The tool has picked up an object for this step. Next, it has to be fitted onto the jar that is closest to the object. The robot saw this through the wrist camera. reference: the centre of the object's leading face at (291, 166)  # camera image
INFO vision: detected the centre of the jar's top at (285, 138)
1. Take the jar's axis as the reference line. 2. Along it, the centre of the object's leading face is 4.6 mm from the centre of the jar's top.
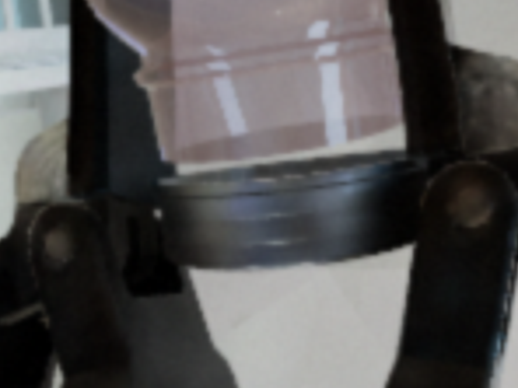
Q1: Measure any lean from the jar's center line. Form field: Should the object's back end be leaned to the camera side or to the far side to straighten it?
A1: The back end should be leaned 5° to the far side.
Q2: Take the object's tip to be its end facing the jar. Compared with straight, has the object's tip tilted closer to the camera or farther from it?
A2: Farther from the camera.
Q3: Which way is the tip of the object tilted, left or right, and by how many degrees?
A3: Right, 3 degrees
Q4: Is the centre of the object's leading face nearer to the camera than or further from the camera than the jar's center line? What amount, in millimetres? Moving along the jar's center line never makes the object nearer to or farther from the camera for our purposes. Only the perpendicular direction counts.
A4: Hard to tell from this view: probably between 6 mm nearer and 13 mm further. A closer look or another angle would help.
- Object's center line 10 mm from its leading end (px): (299, 230)
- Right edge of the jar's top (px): (408, 116)
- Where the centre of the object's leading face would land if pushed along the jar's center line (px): (286, 137)
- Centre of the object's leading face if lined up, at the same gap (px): (290, 168)
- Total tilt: 6°
